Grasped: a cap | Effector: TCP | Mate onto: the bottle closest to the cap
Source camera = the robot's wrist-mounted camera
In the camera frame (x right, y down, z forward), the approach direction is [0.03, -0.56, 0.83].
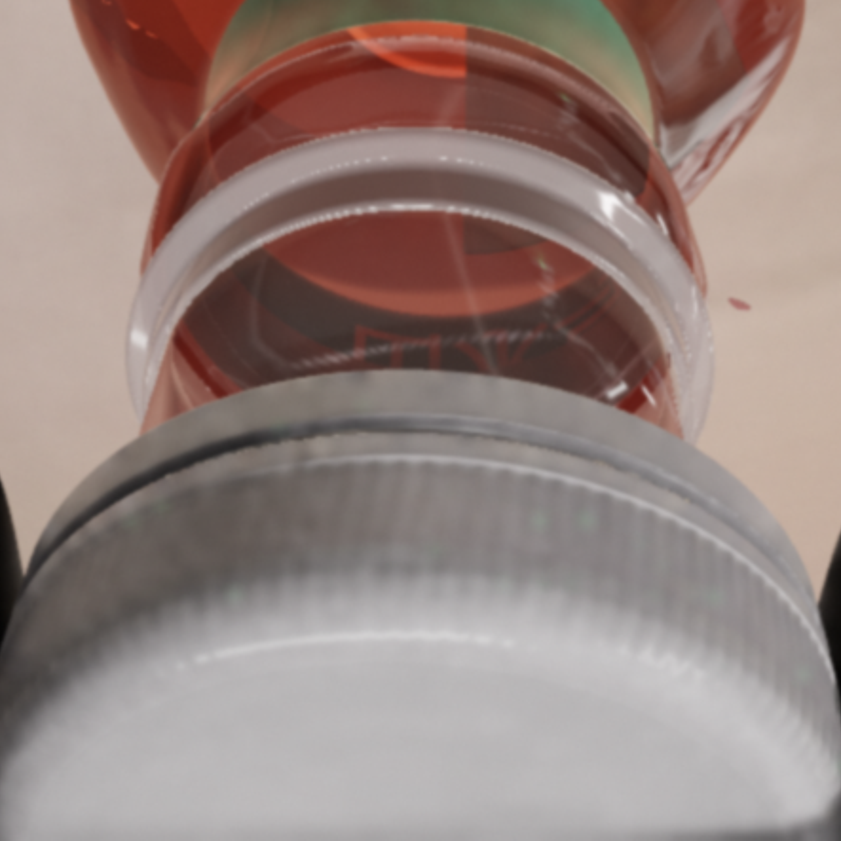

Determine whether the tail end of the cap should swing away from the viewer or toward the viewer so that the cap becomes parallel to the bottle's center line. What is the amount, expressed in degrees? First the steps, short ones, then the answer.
If it were straight, the cap would be seen about 52° from end-on
It's seen about 53° from end-on
Its tail end leans 53 - 52 = 1° away from the viewer, so its leading end points toward the viewer
=> toward, 1 degree
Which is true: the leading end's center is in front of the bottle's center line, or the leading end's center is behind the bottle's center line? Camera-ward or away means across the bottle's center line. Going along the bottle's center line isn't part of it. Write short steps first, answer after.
Leading end at (417, 662), bottle at (408, 544)
Gap along the axis ≈ 12.8 mm
Pushed straight on, it lands at (423, 483)
Its miss has a component of 61.0 px toward the viewer
Scale that way ≈ 11.76 px/mm
Offset = 61.0 / 11.76 = 5.2 mm
=> in front
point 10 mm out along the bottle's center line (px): (402, 681)
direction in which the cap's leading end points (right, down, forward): [0.03, -0.58, 0.82]
